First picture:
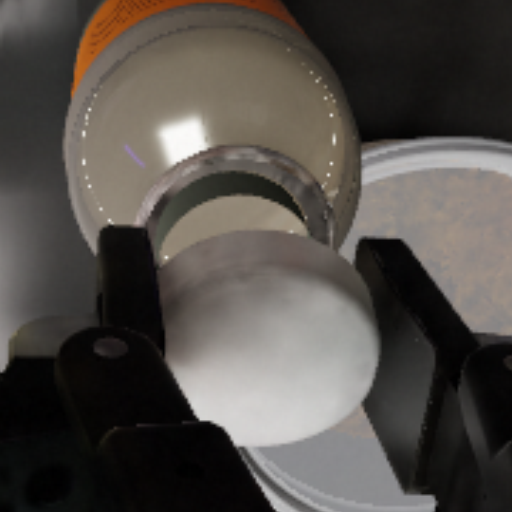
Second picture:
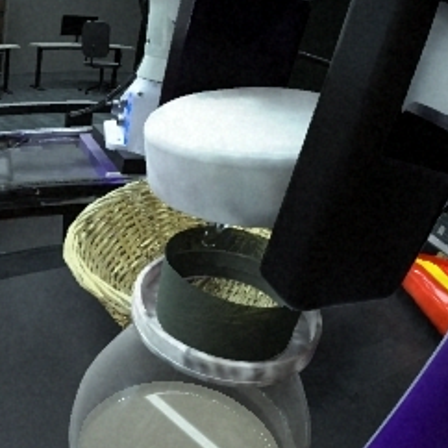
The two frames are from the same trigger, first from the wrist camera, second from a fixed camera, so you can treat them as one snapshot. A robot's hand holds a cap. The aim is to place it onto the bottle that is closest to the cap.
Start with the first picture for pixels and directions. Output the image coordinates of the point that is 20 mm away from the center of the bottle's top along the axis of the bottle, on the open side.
(251, 305)
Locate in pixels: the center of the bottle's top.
(237, 252)
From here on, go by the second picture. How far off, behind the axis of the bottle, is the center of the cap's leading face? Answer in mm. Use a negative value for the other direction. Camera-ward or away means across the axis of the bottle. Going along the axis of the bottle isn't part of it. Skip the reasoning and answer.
-0.4
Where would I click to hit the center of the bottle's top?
(233, 297)
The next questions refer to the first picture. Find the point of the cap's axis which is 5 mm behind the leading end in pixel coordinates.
(255, 346)
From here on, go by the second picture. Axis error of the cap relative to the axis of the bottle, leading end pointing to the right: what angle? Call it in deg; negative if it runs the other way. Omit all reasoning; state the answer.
12
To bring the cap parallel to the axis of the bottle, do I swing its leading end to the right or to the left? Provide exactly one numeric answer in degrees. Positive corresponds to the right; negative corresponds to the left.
-12
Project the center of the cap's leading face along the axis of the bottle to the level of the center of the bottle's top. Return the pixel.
(229, 297)
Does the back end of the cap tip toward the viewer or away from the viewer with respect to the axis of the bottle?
Toward
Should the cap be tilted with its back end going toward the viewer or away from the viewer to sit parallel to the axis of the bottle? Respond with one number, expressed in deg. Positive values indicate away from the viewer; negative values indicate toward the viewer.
10
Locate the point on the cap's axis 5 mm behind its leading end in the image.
(267, 139)
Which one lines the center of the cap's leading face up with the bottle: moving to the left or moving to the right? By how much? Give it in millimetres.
0.7 mm right
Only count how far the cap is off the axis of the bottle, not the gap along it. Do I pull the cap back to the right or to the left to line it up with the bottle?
right
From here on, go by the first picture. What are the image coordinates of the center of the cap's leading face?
(253, 322)
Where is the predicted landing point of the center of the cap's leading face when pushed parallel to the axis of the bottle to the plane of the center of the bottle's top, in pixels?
(236, 257)
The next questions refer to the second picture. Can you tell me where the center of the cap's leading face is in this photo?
(266, 169)
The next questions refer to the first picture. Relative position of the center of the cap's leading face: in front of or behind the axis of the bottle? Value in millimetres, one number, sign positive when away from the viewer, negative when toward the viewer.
0.7
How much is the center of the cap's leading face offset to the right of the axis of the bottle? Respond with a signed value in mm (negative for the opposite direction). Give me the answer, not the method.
-0.4
